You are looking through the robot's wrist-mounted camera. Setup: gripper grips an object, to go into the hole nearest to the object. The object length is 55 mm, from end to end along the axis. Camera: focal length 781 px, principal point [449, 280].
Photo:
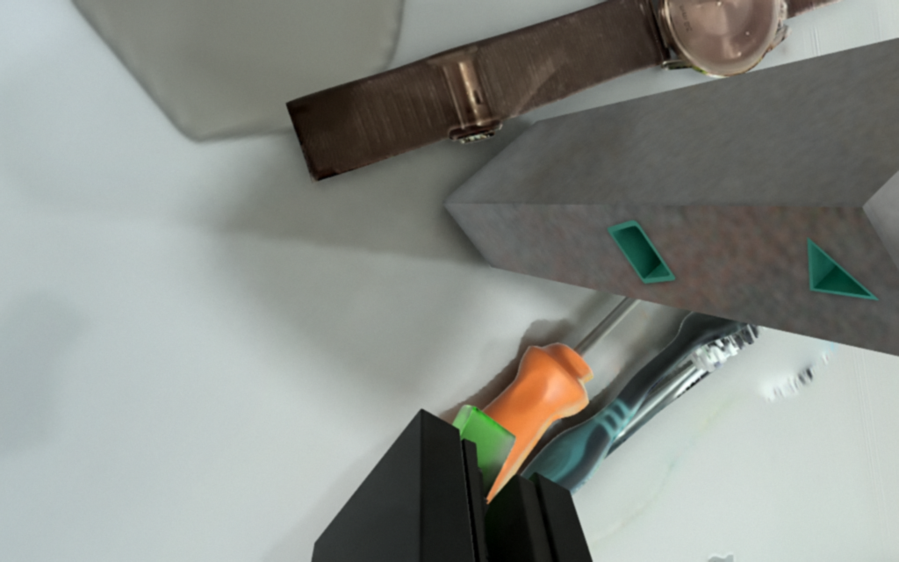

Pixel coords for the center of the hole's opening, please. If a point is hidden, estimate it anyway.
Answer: [640, 253]
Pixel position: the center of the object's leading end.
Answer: [490, 417]
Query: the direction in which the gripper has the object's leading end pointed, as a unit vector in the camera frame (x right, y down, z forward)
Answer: [0.48, -0.84, 0.26]
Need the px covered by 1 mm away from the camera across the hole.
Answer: 2.3
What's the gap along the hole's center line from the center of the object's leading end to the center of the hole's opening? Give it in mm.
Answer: 36.1 mm
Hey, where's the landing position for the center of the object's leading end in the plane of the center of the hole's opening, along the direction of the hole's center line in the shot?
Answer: [652, 266]
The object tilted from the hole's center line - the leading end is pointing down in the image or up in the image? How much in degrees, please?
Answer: Up, 19°
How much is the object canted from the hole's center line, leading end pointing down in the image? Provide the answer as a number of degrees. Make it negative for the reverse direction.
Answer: -19
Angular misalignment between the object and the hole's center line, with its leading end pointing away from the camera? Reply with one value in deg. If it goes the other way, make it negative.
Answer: +2
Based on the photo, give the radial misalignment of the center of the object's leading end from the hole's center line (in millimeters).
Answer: 2.9 mm
